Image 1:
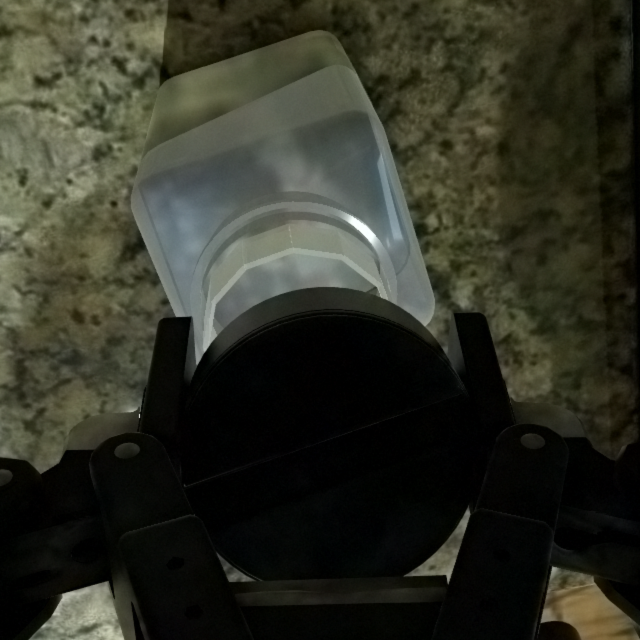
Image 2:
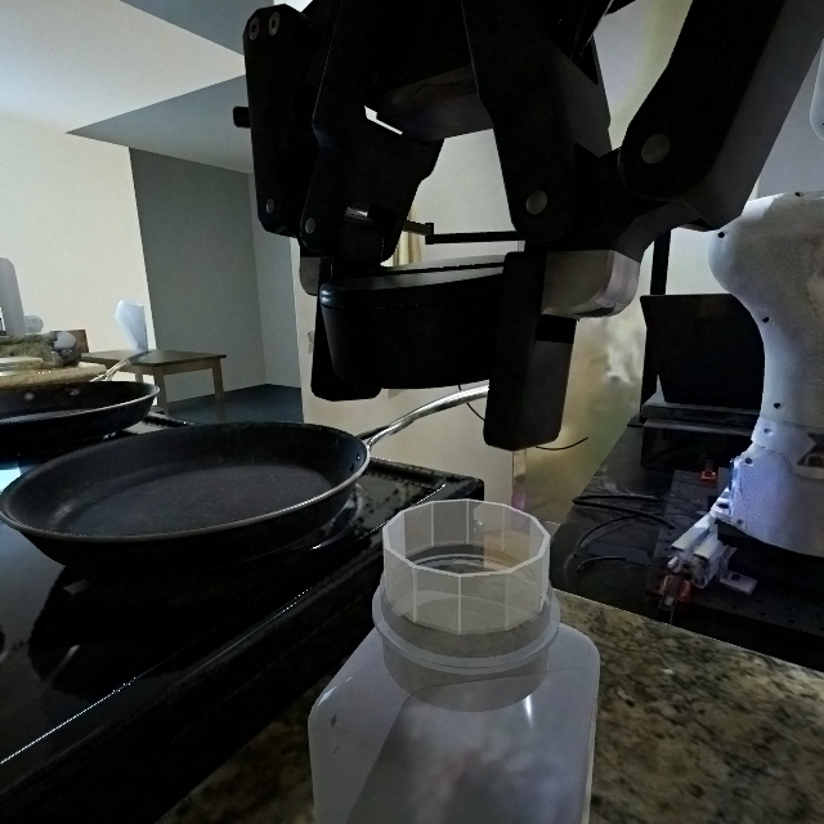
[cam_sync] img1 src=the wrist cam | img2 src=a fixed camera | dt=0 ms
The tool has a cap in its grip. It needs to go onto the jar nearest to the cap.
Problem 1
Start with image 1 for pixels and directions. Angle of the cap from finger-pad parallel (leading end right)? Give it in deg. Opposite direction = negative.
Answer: -2
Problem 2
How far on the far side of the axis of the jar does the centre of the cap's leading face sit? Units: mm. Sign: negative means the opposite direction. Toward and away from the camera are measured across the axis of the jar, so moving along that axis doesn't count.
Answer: -8
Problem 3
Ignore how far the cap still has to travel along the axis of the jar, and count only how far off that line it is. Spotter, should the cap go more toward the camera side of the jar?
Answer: No
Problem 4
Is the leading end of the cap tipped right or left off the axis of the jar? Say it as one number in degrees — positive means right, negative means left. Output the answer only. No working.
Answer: 0
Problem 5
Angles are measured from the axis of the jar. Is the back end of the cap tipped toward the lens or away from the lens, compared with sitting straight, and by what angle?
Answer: Toward the lens, 10°
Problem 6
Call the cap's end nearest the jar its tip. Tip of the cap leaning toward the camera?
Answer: No
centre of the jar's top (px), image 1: [301, 338]
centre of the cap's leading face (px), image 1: [324, 419]
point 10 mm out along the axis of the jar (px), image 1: [303, 357]
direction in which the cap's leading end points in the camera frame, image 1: [-0.09, -0.23, 0.97]
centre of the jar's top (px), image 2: [464, 531]
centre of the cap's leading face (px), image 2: [439, 354]
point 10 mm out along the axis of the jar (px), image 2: [464, 498]
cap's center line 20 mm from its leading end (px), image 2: [431, 271]
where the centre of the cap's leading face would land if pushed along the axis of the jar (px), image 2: [441, 541]
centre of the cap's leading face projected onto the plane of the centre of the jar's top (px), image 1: [305, 305]
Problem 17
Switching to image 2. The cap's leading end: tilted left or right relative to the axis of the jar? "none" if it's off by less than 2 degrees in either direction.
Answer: right
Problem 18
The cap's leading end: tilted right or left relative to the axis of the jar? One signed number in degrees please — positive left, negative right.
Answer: -5
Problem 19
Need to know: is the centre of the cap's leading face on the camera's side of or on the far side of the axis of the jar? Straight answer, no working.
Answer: camera's side
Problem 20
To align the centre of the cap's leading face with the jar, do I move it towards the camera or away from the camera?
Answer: away
